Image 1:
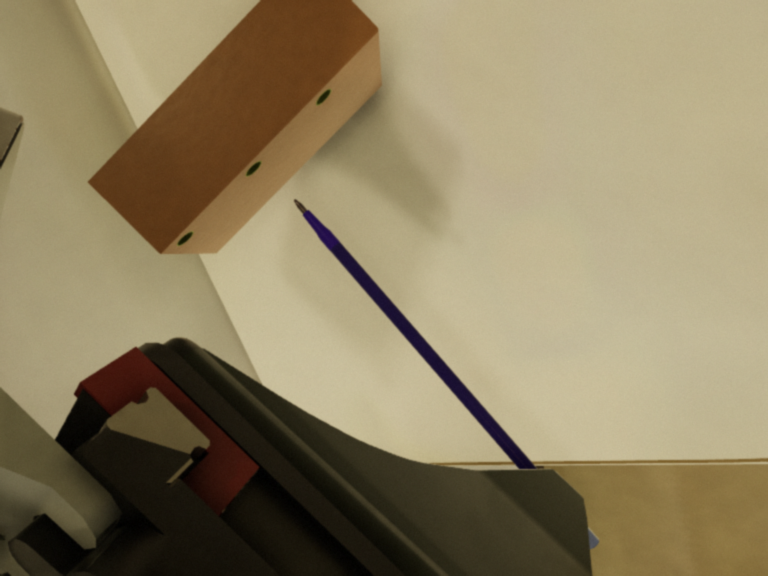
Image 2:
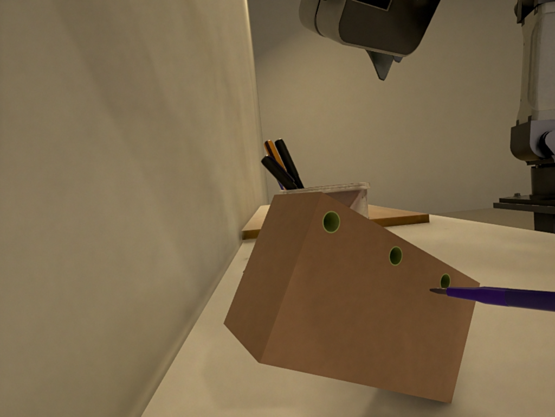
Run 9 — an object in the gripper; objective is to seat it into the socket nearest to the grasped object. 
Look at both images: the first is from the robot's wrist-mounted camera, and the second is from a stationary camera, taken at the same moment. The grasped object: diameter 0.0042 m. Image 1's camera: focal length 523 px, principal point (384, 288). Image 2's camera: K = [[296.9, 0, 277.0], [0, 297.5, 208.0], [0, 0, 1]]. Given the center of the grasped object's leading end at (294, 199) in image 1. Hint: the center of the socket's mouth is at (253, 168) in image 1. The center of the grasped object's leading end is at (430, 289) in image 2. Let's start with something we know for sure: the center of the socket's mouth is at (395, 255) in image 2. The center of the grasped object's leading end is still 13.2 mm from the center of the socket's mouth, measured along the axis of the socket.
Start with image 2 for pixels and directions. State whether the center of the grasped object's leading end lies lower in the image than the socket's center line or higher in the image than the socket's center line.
Lower
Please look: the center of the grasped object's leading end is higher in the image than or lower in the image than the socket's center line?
Lower
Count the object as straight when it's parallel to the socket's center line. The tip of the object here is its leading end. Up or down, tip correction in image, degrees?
Up 9°
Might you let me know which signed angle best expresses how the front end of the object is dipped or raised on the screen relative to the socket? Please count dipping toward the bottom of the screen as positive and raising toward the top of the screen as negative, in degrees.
+9°
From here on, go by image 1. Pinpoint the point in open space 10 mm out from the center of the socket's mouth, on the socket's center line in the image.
(277, 193)
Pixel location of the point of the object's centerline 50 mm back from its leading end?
(401, 323)
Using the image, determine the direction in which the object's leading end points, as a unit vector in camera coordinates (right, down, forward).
[-0.65, -0.75, 0.11]
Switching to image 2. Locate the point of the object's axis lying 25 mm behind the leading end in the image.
(539, 300)
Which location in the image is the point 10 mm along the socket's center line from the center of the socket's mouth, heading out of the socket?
(423, 260)
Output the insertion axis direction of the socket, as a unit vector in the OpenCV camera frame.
[-0.47, -0.01, 0.88]
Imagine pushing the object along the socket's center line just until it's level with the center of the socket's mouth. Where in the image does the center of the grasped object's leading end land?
(392, 279)
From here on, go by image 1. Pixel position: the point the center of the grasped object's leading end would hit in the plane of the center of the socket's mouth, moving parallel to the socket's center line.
(263, 168)
